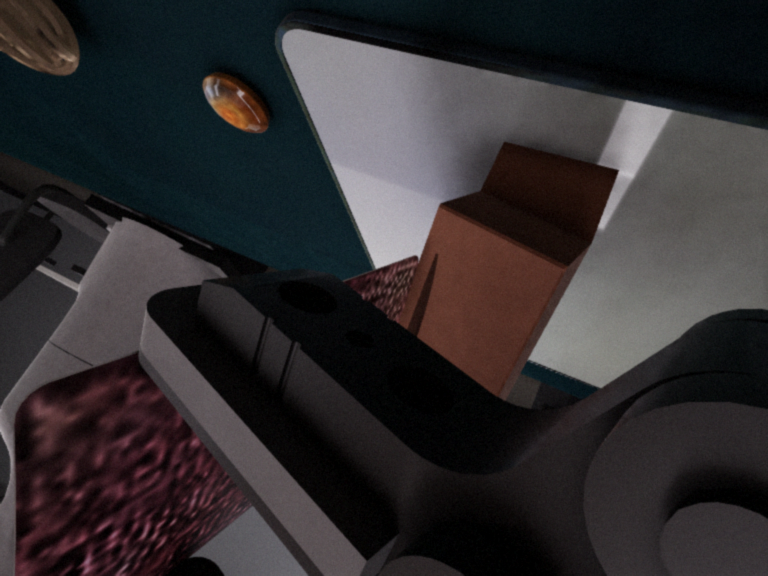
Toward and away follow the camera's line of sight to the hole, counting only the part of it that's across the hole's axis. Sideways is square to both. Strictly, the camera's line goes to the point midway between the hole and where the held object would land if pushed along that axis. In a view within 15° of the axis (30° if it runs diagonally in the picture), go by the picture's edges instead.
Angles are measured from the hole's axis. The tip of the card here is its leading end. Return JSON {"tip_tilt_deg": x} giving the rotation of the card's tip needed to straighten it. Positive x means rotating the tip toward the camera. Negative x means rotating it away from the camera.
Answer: {"tip_tilt_deg": 6}

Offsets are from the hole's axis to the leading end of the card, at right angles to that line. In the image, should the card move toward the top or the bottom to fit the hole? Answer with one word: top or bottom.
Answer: bottom

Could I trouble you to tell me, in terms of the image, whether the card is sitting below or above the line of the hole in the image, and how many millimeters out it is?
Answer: Above, 3 mm

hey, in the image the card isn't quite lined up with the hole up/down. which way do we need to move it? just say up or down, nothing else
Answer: down
